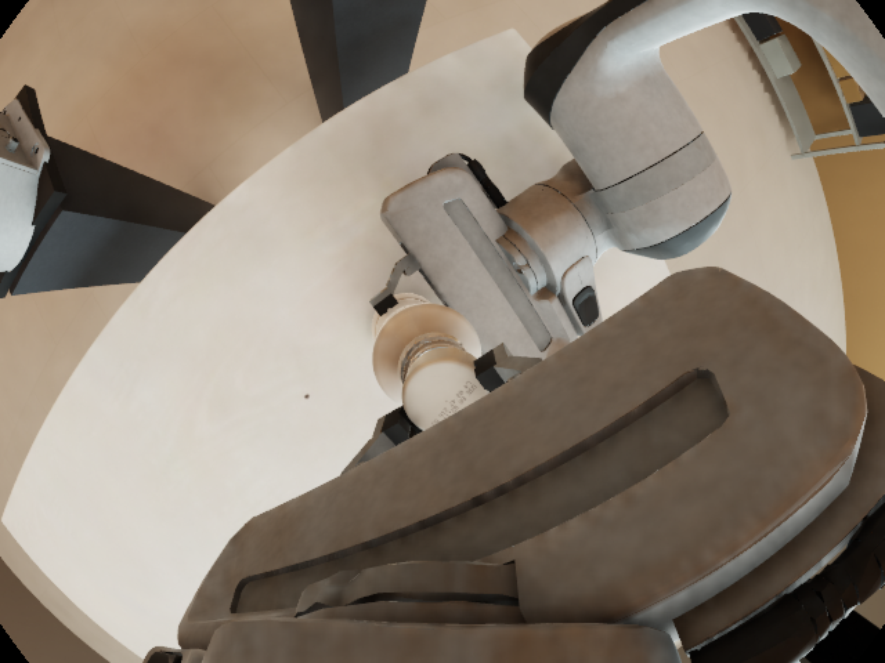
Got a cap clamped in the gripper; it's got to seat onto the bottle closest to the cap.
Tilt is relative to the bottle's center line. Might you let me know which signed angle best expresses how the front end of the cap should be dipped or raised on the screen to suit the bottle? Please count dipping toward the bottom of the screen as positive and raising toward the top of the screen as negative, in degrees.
+7.7°

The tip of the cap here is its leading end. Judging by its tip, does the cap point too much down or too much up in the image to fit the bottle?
up

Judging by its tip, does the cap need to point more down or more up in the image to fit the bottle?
down

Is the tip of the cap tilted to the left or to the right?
The tip is tilted to the right.

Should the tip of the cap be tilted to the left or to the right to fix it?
The tip should be tilted to the left.
